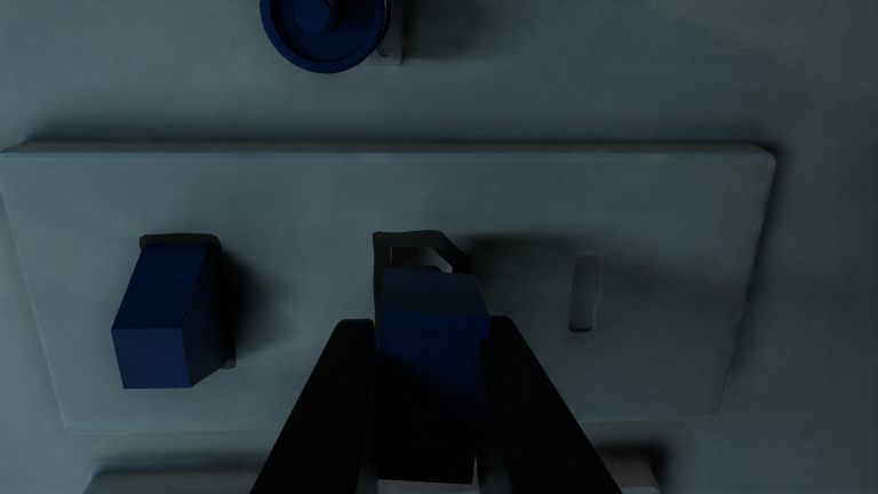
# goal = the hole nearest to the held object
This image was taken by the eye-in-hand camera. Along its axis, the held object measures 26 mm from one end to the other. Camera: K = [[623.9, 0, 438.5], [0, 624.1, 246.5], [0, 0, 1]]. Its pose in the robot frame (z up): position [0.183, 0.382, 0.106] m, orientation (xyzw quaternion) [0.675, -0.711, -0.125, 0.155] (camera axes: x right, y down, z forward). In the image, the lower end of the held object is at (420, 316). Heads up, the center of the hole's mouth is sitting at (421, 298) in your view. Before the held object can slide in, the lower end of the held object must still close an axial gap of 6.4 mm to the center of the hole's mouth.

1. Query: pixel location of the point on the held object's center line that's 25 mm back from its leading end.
(424, 396)
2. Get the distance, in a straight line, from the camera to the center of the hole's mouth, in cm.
10.2 cm
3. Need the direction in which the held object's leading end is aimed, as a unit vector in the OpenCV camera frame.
[-0.05, -0.26, 0.97]
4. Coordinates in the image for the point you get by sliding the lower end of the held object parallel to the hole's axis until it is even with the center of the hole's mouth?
(419, 297)
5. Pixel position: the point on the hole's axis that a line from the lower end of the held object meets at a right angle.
(422, 318)
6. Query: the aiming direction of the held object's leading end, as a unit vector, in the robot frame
[-0.14, 0.00, -0.99]
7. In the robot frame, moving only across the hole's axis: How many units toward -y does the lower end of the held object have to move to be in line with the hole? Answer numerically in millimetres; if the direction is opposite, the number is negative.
0.3
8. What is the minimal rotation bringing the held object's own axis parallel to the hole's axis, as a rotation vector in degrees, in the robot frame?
[0, -8, 0]
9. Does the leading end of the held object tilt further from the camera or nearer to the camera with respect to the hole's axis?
further
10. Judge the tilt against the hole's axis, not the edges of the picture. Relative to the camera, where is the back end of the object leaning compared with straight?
Toward the camera
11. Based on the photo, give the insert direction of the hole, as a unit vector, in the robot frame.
[0.00, 0.00, -1.00]
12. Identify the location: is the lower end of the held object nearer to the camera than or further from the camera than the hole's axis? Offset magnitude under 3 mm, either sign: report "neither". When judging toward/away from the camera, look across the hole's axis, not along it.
neither
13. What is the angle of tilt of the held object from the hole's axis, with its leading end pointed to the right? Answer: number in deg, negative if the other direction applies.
0
